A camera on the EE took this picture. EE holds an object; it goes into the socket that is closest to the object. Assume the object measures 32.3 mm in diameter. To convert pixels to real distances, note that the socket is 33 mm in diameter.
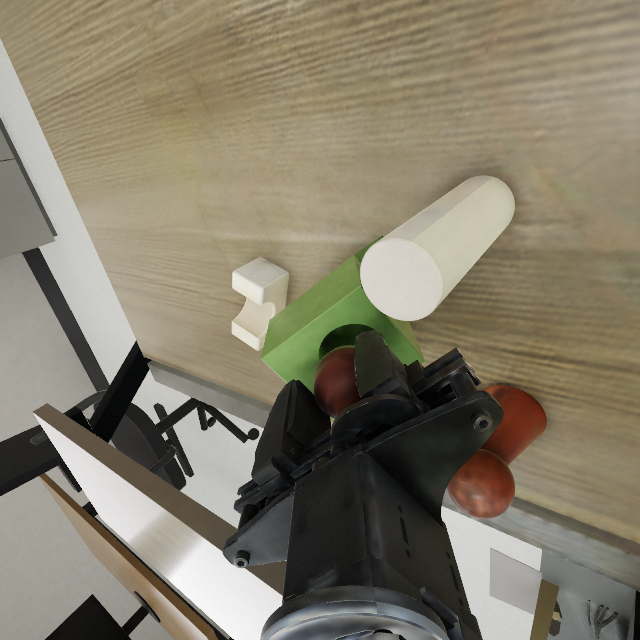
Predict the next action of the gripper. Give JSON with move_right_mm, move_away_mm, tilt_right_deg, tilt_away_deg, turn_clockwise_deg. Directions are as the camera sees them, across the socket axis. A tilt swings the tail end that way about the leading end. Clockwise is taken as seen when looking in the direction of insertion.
{"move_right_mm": 2.9, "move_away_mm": -6.4, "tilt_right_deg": 3, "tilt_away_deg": 5, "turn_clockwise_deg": 0}
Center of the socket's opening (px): (353, 354)
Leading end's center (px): (348, 368)
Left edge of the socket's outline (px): (318, 358)
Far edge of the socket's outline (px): (356, 382)
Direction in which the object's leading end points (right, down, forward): [0.06, -0.40, 0.91]
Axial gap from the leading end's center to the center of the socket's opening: 2 mm
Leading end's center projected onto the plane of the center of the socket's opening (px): (348, 366)
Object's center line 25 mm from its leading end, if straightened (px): (352, 402)
